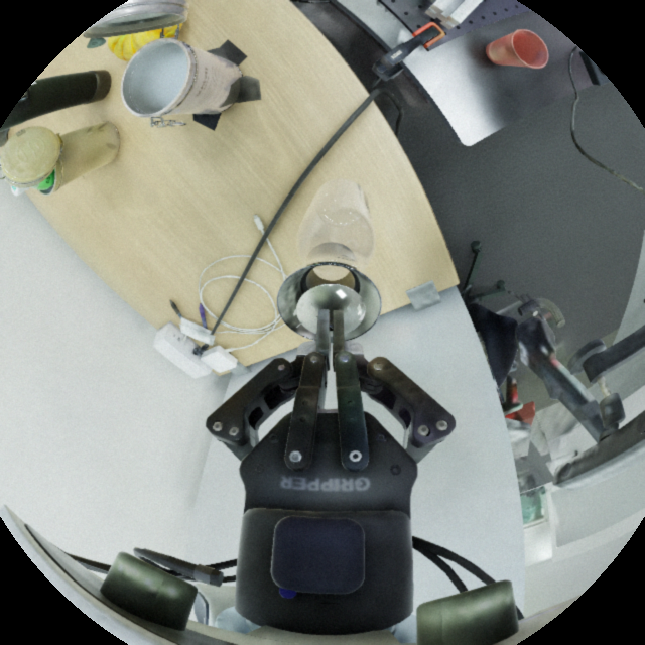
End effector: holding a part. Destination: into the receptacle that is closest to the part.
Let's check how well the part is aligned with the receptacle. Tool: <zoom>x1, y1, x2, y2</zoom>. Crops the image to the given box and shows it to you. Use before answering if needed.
<zoom>250, 180, 420, 350</zoom>
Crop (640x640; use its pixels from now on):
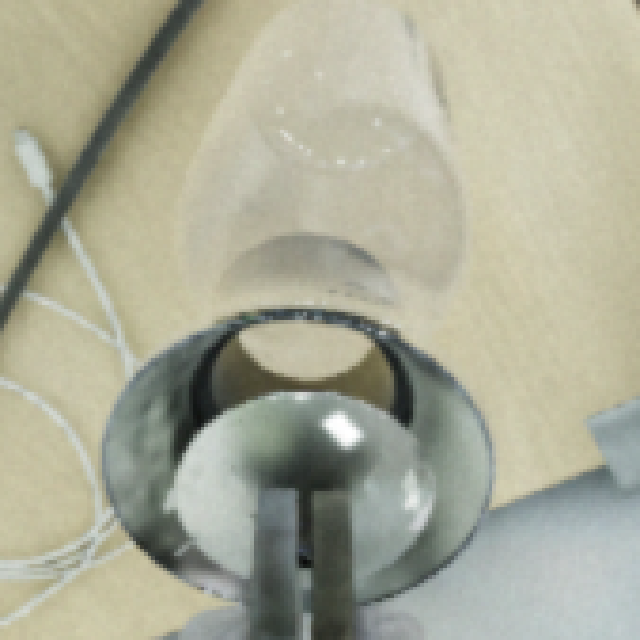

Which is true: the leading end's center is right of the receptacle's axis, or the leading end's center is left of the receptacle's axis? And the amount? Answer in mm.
Right, 1 mm

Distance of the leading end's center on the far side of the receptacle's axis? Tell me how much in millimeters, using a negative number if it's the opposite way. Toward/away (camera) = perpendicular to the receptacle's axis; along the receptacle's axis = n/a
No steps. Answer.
-4

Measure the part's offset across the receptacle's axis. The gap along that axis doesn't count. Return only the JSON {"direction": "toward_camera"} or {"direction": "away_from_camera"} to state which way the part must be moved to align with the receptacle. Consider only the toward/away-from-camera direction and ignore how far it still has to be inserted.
{"direction": "away_from_camera"}

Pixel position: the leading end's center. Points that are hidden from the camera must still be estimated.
(304, 474)

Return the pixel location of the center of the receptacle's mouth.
(298, 482)

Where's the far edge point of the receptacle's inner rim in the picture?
(288, 606)

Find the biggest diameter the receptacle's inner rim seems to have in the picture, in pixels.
376 px

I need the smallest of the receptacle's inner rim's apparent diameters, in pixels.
283 px

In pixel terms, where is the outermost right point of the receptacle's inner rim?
(486, 499)

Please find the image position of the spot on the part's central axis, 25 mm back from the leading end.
(305, 564)

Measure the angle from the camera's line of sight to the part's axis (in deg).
40 degrees

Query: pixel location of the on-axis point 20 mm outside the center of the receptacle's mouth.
(292, 553)

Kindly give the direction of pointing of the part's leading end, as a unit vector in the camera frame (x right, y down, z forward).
[0.01, -0.70, 0.72]

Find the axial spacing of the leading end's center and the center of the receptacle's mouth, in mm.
2 mm

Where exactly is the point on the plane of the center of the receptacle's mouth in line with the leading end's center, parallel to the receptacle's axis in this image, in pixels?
(304, 467)

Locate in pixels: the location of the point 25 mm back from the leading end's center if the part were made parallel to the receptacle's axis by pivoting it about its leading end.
(296, 566)
